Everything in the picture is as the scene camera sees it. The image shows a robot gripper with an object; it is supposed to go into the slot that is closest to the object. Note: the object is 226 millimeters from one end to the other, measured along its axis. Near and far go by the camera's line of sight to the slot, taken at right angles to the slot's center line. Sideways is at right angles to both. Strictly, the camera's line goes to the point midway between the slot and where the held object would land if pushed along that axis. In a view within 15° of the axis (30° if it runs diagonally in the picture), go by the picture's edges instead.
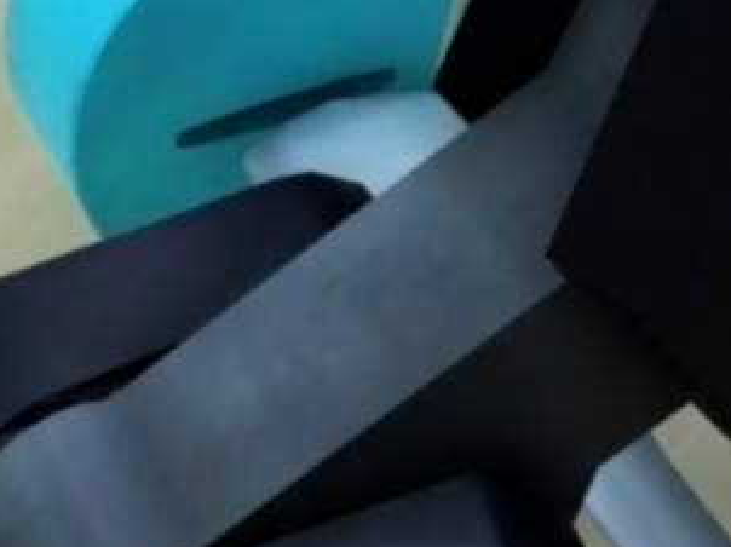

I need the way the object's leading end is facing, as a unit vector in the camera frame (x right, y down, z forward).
[-0.29, -0.46, 0.84]
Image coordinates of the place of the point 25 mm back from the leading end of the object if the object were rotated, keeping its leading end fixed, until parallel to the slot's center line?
(435, 243)
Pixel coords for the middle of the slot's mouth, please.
(287, 108)
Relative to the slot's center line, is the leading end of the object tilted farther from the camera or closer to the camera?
Farther
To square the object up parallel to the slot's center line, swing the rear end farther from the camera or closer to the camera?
Farther
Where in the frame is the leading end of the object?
(331, 107)
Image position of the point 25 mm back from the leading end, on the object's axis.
(424, 237)
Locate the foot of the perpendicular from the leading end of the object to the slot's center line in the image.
(298, 123)
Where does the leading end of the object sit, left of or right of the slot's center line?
Right
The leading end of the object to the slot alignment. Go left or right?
Left
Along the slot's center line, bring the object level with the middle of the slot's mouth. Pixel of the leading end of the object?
(320, 93)
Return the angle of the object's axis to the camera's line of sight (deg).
35
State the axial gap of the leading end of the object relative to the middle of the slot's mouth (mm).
2.9
